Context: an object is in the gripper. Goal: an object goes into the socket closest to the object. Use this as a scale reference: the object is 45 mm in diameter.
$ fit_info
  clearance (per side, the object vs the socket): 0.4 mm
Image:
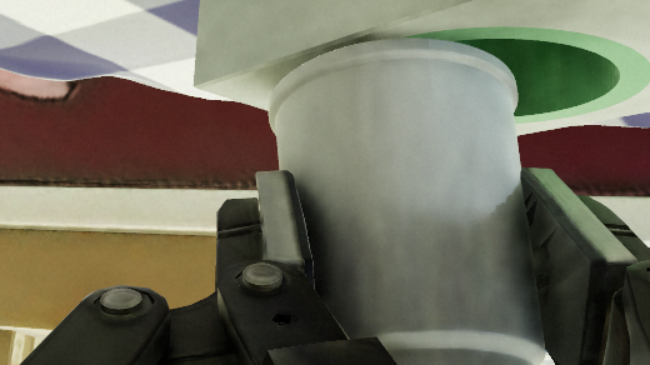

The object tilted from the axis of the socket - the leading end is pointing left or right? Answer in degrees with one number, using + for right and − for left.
-7
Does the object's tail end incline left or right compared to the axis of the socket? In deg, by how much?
7° right
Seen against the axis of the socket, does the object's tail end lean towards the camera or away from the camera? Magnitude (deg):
11° towards
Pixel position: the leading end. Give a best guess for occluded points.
[389, 102]
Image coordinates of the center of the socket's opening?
[484, 83]
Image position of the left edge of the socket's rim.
[360, 83]
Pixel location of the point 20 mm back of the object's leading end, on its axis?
[400, 201]
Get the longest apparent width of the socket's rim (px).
260
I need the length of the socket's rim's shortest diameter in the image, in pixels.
79
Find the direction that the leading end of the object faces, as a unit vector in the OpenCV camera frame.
[0.02, -0.87, 0.49]
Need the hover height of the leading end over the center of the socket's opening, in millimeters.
5.0
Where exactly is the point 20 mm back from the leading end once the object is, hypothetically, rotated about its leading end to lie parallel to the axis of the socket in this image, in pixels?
[387, 208]
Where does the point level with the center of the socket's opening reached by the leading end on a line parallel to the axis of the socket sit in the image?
[389, 77]
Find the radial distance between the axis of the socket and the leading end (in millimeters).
17.6
